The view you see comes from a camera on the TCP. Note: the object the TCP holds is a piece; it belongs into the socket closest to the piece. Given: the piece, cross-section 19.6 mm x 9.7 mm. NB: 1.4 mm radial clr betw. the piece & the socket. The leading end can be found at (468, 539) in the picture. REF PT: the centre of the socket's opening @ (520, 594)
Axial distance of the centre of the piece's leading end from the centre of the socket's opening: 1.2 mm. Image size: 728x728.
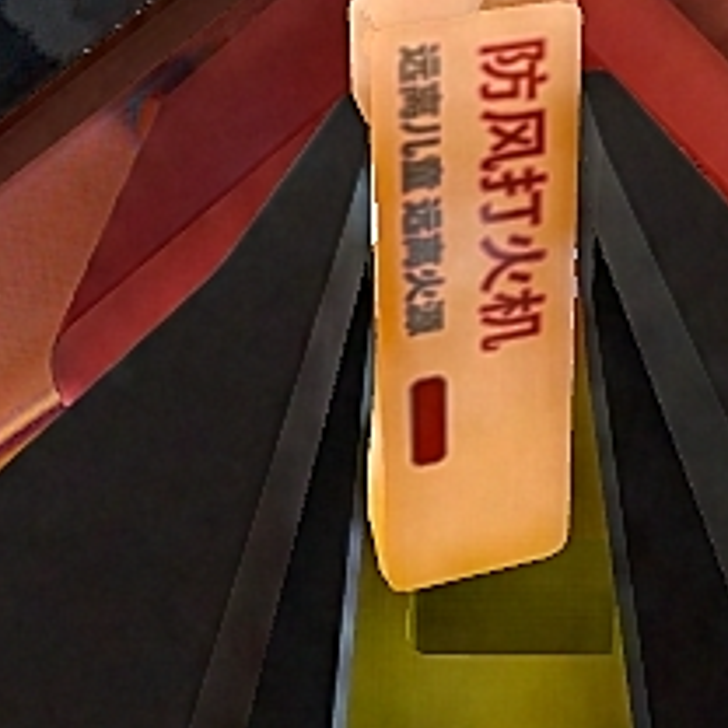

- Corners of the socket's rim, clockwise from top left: (410, 538), (623, 539), (640, 655), (405, 654)
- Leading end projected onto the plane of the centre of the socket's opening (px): (468, 548)
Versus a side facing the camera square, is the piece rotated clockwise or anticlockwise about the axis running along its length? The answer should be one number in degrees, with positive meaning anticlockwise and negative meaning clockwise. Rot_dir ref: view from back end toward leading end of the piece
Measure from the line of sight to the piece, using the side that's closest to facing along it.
15
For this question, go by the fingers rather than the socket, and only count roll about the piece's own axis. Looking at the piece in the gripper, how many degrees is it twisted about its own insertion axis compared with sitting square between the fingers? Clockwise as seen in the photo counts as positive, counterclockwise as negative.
-14°
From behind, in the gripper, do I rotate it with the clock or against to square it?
with
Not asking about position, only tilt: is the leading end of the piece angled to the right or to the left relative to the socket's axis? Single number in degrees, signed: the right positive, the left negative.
1
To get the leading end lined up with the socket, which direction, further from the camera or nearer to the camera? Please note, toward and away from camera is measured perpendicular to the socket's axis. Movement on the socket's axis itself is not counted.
Nearer
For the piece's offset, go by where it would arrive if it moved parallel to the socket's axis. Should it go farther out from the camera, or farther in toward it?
Farther in toward the camera, 4.8 mm.
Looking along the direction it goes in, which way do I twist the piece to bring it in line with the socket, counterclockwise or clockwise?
Twist it 15° clockwise.
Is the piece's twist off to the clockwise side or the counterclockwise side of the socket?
counterclockwise
